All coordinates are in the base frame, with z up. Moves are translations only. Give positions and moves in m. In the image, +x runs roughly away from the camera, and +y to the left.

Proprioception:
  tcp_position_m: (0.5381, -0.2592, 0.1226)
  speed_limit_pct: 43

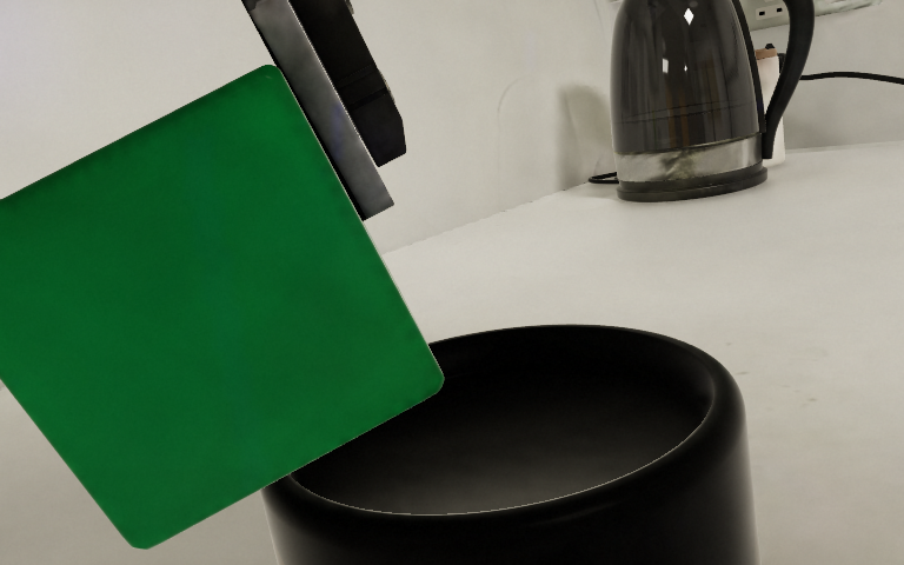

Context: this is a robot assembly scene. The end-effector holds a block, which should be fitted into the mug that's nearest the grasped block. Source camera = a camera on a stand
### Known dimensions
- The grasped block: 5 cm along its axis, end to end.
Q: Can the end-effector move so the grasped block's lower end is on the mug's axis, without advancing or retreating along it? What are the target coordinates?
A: (0.5484, -0.2924, 0.1226)
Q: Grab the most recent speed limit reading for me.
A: 43%
